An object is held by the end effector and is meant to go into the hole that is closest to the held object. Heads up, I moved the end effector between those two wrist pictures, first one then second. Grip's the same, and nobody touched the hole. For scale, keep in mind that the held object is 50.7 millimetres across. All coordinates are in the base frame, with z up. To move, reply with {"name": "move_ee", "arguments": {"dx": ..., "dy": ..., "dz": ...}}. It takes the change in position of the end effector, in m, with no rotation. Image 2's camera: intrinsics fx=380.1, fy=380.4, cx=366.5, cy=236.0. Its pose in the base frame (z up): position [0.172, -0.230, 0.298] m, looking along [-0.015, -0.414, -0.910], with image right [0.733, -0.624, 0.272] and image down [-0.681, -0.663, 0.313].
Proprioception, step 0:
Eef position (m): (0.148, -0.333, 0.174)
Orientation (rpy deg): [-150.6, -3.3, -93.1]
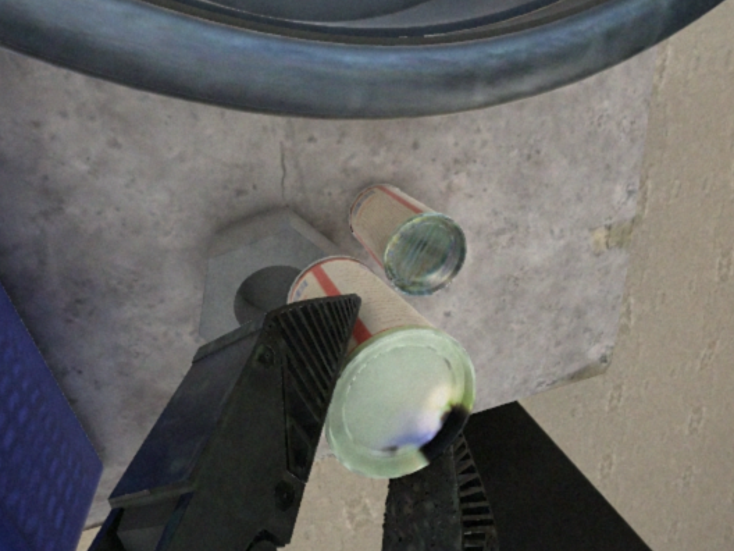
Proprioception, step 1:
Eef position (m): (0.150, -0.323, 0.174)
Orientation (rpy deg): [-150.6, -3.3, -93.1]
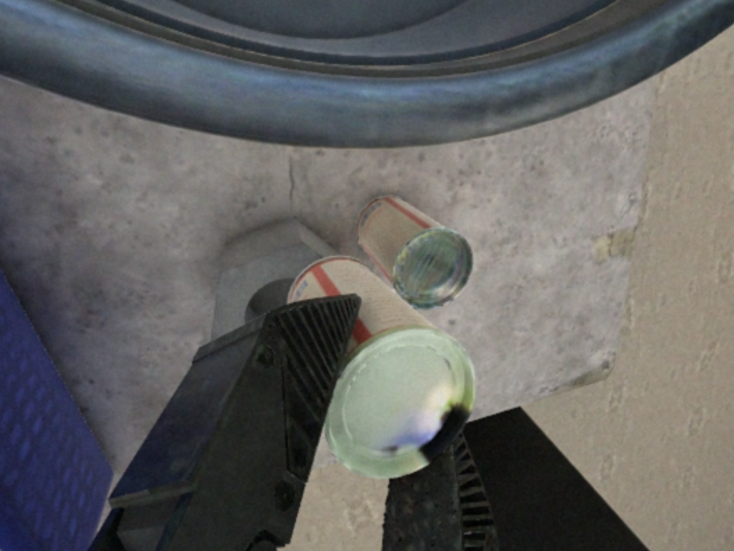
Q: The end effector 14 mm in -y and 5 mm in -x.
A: {"name": "move_ee", "arguments": {"dx": -0.005, "dy": -0.014, "dz": 0.000}}

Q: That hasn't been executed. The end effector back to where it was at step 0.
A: {"name": "move_ee", "arguments": {"dx": -0.002, "dy": -0.010, "dz": 0.000}}
